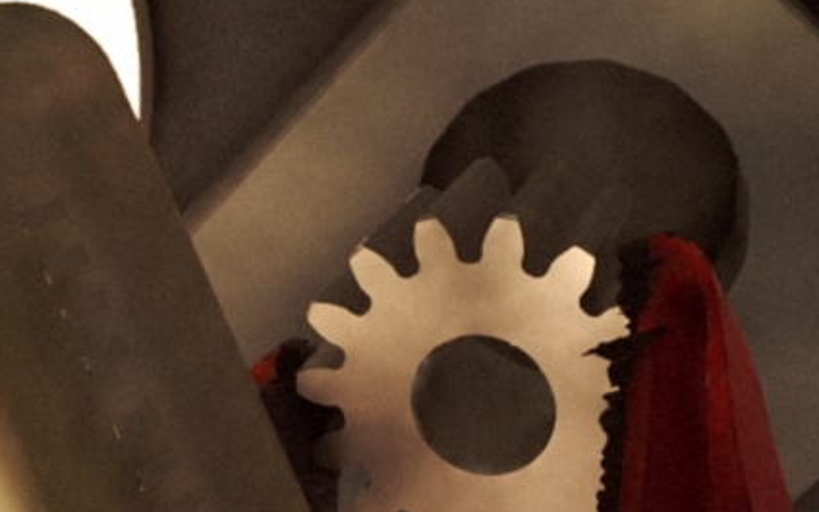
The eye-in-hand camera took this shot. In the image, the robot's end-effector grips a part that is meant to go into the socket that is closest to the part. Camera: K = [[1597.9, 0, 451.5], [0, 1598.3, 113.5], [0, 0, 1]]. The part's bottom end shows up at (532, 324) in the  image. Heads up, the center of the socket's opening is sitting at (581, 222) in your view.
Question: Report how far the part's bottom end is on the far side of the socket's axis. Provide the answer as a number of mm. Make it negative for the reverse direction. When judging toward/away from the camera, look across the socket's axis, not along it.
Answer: 5.9
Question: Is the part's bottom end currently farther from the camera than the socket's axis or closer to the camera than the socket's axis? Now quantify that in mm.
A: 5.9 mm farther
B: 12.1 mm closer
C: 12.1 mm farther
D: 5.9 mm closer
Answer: A
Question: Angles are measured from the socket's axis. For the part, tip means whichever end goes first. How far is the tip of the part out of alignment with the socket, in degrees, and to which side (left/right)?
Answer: 12.2 degrees, right
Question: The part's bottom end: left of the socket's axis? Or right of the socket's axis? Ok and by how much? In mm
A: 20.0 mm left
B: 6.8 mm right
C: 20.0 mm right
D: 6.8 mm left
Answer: D
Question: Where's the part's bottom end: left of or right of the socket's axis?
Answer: left
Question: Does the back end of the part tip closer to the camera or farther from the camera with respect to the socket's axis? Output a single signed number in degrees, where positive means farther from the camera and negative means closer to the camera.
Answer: -3.9
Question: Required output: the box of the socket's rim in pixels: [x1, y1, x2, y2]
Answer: [413, 59, 748, 375]
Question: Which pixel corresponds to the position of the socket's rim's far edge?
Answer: (589, 376)
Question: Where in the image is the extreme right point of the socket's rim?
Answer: (751, 213)
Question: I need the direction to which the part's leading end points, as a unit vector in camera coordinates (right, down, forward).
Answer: [0.26, -0.21, 0.94]
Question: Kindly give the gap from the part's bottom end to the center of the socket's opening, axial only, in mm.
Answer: 18.8 mm
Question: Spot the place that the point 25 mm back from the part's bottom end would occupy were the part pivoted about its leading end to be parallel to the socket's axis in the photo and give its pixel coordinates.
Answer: (534, 419)
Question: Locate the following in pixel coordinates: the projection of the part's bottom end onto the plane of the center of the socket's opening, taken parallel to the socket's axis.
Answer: (532, 267)
